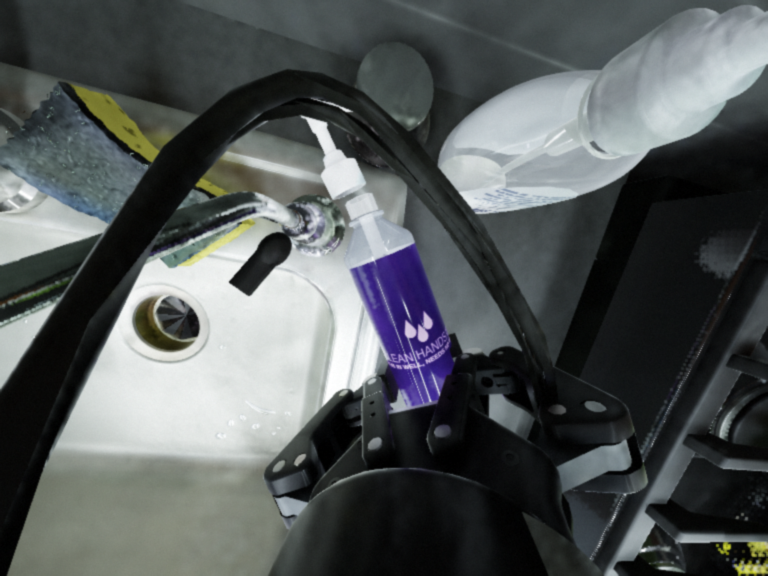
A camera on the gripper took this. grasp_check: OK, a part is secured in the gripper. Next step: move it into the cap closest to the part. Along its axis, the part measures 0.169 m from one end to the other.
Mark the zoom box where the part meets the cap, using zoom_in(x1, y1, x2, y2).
zoom_in(280, 130, 420, 270)
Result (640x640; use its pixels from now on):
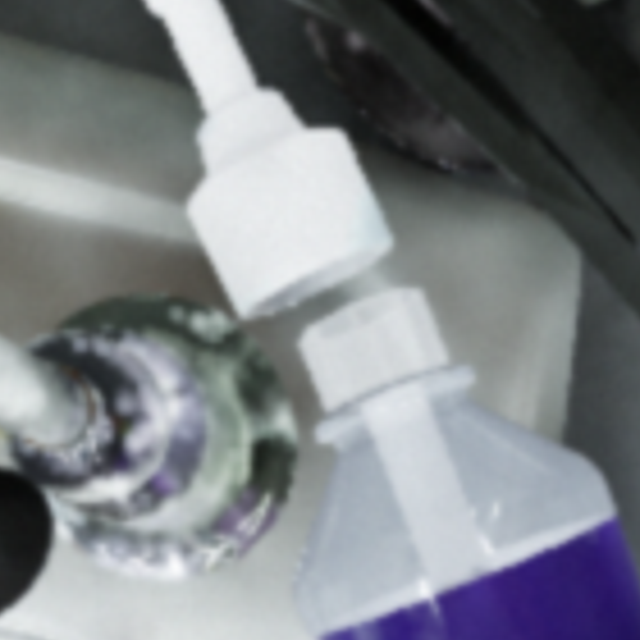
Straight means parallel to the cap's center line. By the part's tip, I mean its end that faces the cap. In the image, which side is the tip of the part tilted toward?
Right
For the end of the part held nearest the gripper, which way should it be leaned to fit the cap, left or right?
right
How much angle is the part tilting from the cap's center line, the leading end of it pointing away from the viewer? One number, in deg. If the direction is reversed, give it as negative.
+6
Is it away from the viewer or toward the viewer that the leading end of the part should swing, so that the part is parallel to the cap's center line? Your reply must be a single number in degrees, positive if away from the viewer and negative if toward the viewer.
-6
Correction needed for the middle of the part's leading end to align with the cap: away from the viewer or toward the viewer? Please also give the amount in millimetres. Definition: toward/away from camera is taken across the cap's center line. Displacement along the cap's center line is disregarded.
Can't tell exactly from this view: somewhere between 9.0 mm toward and 10.0 mm away. I'd look again from closer, or from another side.
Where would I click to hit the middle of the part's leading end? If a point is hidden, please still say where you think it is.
(359, 316)
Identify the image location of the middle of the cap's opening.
(316, 281)
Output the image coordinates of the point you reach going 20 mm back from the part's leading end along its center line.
(414, 455)
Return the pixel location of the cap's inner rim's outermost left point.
(252, 312)
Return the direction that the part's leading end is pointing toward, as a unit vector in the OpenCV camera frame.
[-0.37, -0.91, -0.19]
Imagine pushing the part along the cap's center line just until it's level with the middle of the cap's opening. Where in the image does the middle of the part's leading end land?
(335, 265)
